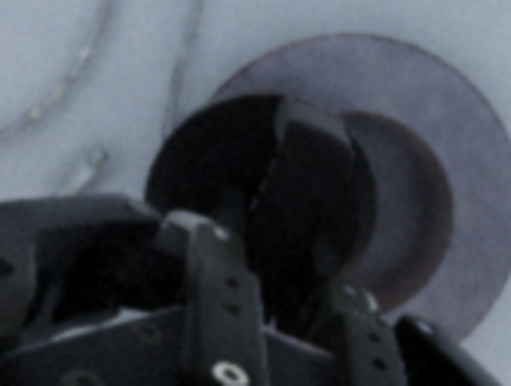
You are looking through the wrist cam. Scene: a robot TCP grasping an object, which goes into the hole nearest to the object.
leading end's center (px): [260, 200]
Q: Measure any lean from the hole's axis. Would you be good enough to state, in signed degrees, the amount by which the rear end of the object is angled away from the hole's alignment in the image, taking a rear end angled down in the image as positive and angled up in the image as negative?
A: +11°
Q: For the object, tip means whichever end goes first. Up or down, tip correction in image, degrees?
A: Down 11°
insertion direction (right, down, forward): [-0.02, -0.19, 0.98]
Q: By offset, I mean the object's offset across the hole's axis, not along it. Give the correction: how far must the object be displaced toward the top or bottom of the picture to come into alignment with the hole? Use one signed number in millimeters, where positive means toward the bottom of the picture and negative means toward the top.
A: +7.8 mm
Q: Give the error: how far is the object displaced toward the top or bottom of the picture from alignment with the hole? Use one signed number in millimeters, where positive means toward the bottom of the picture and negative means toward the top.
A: -7.8 mm
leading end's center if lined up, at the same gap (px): [348, 223]
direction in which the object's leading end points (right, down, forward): [-0.03, -0.38, 0.92]
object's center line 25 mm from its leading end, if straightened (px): [260, 210]
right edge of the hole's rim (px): [453, 219]
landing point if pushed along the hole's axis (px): [260, 198]
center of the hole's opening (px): [346, 219]
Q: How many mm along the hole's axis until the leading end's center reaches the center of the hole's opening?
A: Hard to tell from nearly end-on: roughly 0 to 20 mm. A side view would settle it.
